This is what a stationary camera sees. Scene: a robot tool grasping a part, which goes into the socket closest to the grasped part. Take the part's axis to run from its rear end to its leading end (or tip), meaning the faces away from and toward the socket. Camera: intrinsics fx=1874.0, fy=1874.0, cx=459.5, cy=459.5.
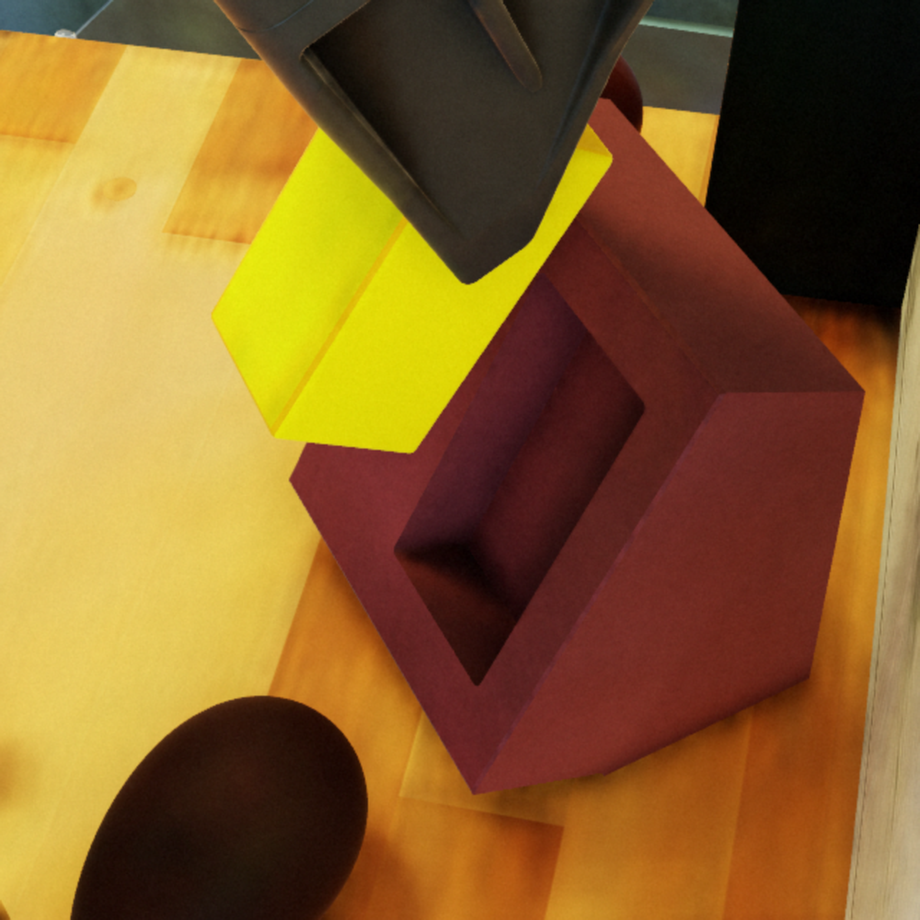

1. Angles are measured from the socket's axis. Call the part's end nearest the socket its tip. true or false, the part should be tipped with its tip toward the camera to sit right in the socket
true

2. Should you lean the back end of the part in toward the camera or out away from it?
away

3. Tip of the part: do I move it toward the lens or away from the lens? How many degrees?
Toward the lens, 3°

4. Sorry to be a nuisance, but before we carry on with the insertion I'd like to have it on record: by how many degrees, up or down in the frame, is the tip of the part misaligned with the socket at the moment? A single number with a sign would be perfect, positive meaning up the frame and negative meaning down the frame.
-7°

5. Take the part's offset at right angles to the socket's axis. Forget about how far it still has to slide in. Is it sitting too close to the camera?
Yes

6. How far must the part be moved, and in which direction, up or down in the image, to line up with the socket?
36.7 mm down

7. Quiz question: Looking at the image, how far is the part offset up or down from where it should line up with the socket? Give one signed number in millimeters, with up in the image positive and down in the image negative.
+36.7 mm

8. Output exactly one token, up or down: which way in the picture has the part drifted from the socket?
up
